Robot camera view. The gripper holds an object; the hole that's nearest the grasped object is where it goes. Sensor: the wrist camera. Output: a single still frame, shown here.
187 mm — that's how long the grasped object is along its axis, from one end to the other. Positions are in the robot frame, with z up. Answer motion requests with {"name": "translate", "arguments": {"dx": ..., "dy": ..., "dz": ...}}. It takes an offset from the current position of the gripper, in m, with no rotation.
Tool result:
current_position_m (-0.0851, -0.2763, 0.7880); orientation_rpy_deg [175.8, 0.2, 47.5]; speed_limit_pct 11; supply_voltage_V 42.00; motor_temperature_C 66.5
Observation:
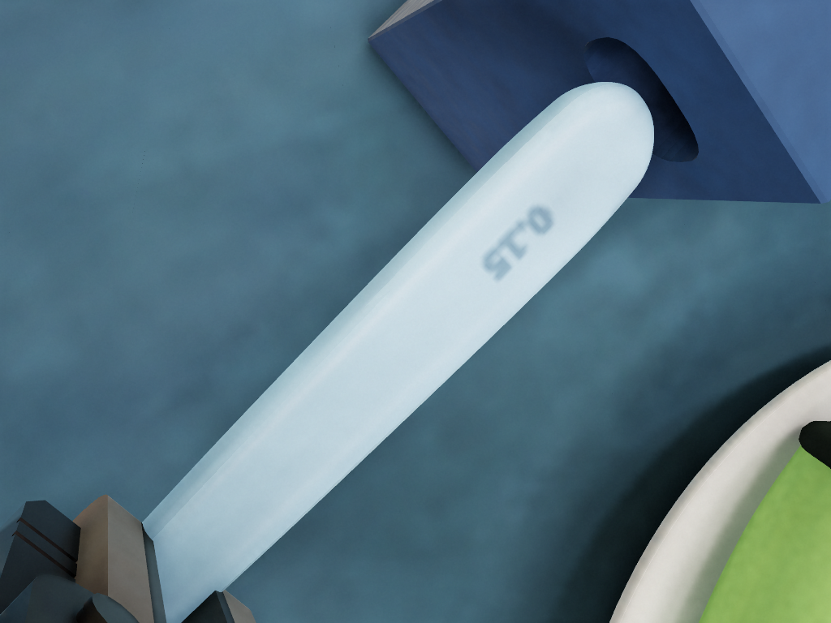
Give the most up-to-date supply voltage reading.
42.00 V
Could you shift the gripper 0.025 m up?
{"name": "translate", "arguments": {"dx": 0.0000, "dy": 0.0000, "dz": 0.0250}}
